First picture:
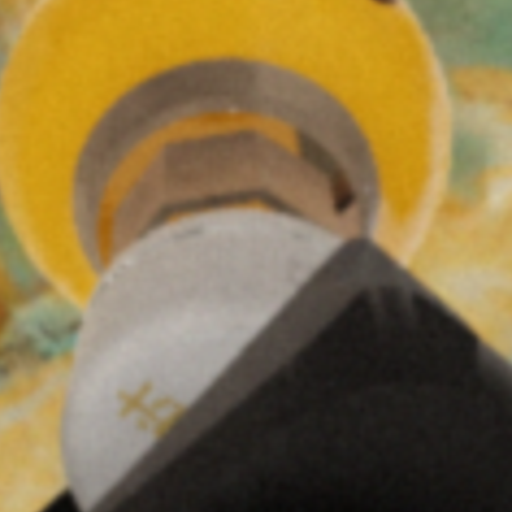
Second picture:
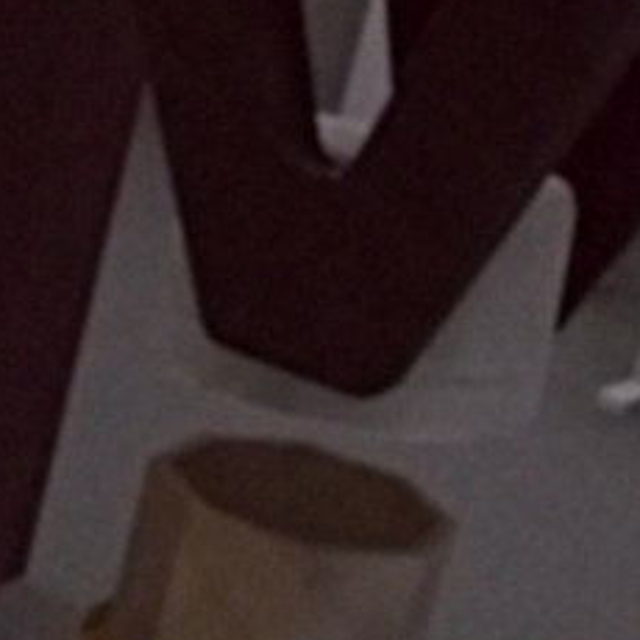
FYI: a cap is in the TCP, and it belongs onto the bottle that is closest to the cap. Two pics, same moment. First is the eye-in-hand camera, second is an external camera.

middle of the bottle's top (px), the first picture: (233, 300)
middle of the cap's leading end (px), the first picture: (242, 355)
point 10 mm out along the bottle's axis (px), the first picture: (237, 350)
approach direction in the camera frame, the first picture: [-0.05, -0.22, 0.97]
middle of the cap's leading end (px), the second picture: (349, 376)
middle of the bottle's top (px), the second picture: (309, 491)
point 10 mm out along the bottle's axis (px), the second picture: (341, 379)
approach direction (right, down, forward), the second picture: [-0.30, 0.93, 0.19]
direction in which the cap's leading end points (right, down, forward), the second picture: [-0.23, 0.95, 0.20]
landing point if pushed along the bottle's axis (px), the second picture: (316, 493)
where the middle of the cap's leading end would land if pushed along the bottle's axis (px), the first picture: (238, 302)
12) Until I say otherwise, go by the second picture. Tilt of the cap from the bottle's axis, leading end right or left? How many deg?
4° right
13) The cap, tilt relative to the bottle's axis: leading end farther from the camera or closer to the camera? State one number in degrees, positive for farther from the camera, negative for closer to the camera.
-1
